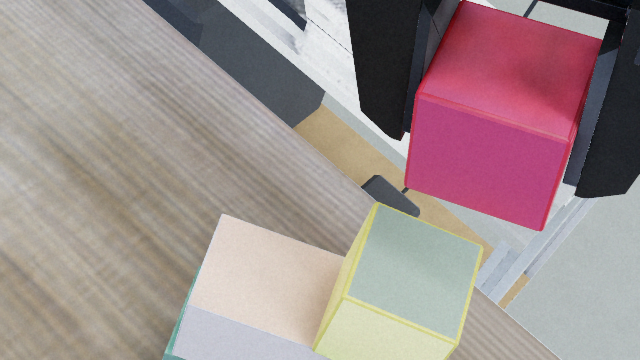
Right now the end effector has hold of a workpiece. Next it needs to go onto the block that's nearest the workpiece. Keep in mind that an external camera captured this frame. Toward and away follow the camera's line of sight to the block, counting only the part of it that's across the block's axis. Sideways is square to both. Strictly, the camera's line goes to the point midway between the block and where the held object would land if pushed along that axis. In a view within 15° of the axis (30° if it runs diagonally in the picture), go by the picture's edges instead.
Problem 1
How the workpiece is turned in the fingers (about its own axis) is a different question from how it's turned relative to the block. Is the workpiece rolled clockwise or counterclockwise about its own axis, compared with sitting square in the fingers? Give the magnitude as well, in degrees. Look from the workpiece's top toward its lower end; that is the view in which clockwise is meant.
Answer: clockwise, 0.4°
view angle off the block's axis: 35.6°
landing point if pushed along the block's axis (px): [436, 244]
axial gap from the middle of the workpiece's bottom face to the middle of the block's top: 35.1 mm
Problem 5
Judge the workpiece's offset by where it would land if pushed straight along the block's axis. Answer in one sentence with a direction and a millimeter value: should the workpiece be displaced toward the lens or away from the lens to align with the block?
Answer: It should be displaced 9.7 mm toward the lens.
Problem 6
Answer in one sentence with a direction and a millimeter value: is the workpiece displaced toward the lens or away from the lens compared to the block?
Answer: It is displaced 9.7 mm away from the lens.
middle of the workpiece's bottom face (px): [490, 161]
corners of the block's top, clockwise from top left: [375, 198], [486, 244], [459, 346], [340, 296]
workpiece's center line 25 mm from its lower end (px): [509, 83]
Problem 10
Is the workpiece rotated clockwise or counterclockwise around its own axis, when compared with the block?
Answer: clockwise
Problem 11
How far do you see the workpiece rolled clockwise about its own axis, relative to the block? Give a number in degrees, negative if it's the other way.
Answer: 4.6
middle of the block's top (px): [416, 269]
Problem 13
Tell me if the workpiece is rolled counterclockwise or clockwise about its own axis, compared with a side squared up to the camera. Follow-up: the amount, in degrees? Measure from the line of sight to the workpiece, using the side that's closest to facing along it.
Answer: clockwise, 6.5°
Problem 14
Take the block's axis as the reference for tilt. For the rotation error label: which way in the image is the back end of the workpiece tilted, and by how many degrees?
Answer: Left, 12.3°
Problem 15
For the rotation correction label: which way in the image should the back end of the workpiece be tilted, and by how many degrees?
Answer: Right, 12.3°
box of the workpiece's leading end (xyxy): [401, 94, 576, 234]
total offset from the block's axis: 9.8 mm
